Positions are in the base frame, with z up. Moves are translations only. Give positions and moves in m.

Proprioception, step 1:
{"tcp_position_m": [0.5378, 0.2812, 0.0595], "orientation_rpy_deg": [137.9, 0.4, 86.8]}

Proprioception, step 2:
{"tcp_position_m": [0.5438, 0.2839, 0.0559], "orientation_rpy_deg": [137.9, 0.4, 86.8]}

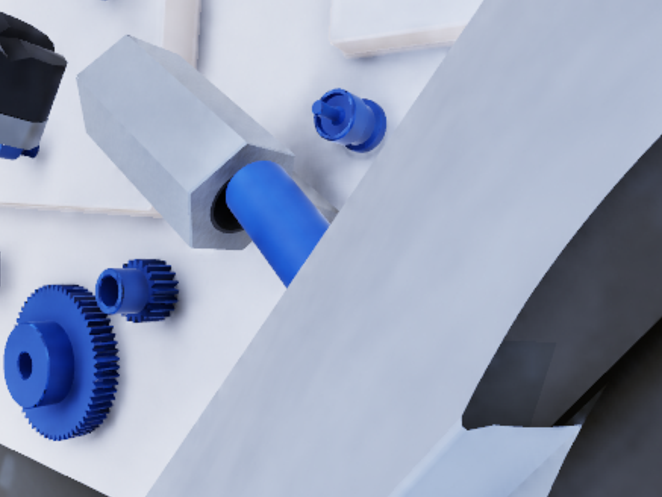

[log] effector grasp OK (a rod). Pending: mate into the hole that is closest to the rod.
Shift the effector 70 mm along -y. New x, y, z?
[0.5438, 0.2139, 0.0559]
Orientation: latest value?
[137.9, 0.4, 86.8]
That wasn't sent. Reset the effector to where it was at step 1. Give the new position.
[0.5378, 0.2812, 0.0595]
